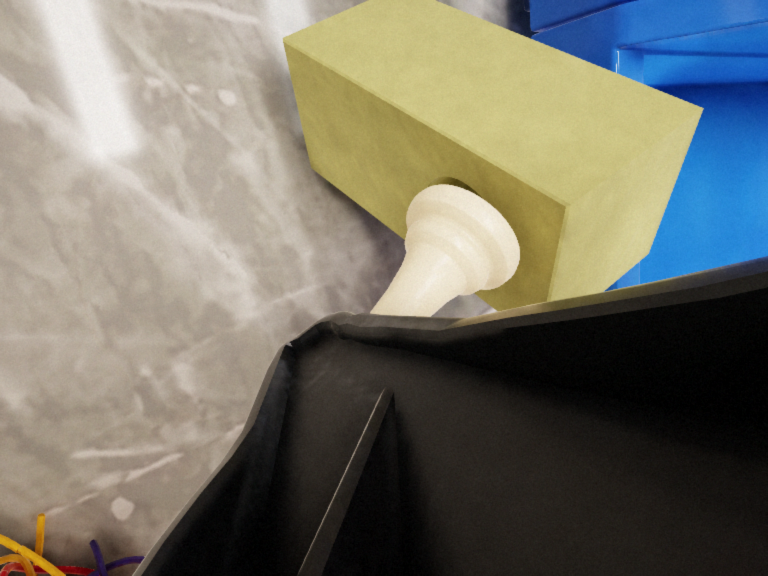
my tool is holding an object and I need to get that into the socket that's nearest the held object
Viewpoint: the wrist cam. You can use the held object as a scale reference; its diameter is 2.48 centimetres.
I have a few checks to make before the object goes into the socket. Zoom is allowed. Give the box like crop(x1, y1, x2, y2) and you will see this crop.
crop(310, 0, 740, 430)
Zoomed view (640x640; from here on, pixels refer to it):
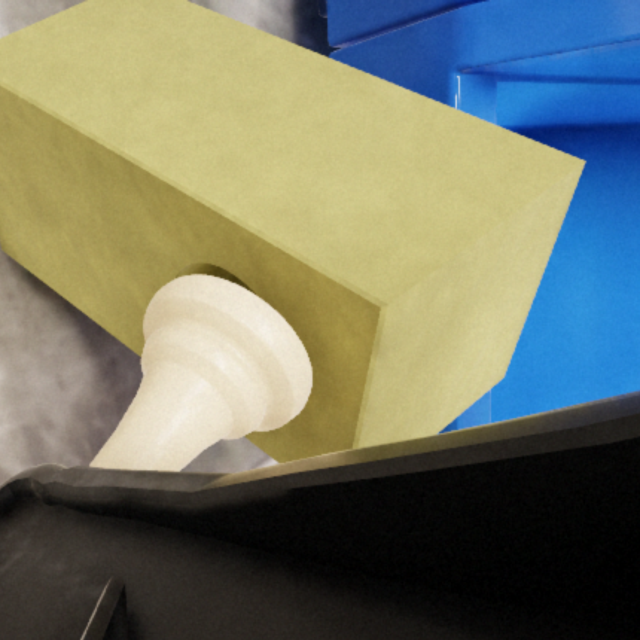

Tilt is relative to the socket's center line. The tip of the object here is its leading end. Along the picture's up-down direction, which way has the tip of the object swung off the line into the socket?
Upward

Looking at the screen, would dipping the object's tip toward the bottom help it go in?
Yes

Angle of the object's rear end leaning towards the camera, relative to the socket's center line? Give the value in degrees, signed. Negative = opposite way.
3

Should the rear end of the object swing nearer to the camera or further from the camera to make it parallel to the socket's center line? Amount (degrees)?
further, 3°

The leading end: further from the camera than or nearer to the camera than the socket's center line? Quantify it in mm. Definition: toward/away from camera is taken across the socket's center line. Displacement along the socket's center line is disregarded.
nearer, 17.0 mm

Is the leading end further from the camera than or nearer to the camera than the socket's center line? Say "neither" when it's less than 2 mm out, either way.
nearer

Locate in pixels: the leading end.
[234, 344]

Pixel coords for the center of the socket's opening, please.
[229, 341]

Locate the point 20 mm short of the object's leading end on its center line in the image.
[147, 449]

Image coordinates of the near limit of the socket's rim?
[271, 313]

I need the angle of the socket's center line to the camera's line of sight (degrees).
59°

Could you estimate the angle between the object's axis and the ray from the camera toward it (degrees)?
57°

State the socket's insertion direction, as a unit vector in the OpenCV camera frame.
[0.77, -0.52, 0.37]

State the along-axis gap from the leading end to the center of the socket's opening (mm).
10.0 mm

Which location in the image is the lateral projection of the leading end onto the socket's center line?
[182, 373]

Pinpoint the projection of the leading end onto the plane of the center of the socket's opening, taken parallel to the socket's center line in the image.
[285, 309]

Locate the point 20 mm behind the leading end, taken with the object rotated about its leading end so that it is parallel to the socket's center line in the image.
[120, 422]
